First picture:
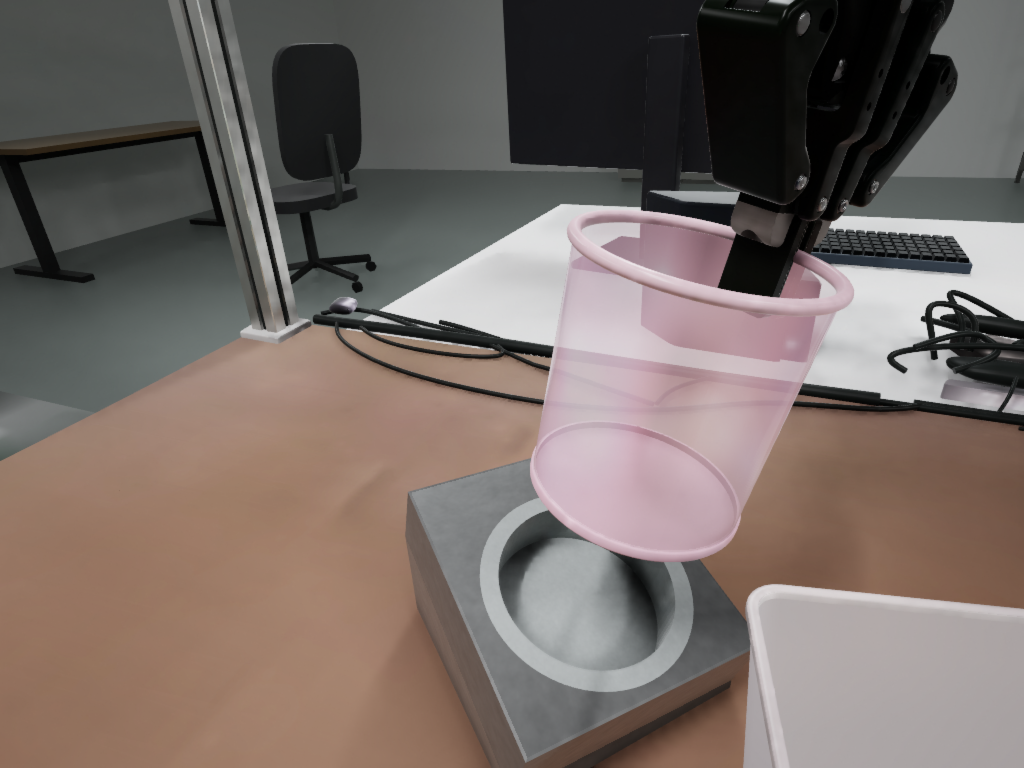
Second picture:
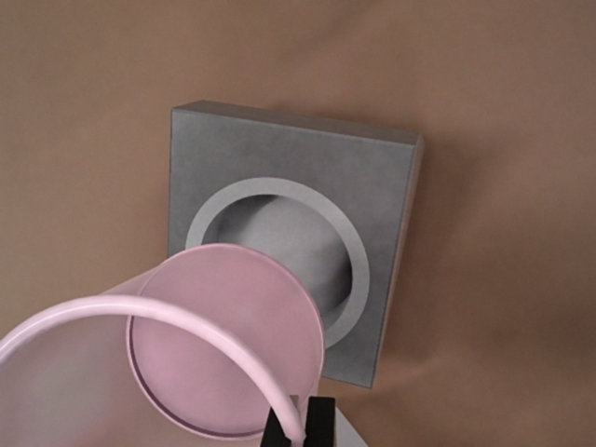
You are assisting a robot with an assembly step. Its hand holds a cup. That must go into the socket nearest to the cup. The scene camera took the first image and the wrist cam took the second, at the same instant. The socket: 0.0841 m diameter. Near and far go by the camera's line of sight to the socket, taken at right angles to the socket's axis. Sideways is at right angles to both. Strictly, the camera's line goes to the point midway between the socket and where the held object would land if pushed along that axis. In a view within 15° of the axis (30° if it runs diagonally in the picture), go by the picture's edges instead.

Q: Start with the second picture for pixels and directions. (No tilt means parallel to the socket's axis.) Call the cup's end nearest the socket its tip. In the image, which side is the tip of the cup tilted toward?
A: Left
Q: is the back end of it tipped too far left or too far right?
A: right
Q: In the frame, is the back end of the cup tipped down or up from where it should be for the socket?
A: up
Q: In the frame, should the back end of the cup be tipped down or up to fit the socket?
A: down
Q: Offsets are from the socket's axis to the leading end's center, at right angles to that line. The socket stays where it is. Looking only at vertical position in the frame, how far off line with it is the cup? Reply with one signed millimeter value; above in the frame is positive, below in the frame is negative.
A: -1.3 mm
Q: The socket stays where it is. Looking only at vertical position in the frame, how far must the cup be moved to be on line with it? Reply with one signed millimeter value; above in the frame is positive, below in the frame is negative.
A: +1.3 mm
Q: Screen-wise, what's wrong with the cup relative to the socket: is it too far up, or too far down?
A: It's too far down on the screen.
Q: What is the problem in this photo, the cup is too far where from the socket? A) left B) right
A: B
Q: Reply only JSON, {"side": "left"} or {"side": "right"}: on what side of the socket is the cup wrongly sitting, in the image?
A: {"side": "right"}
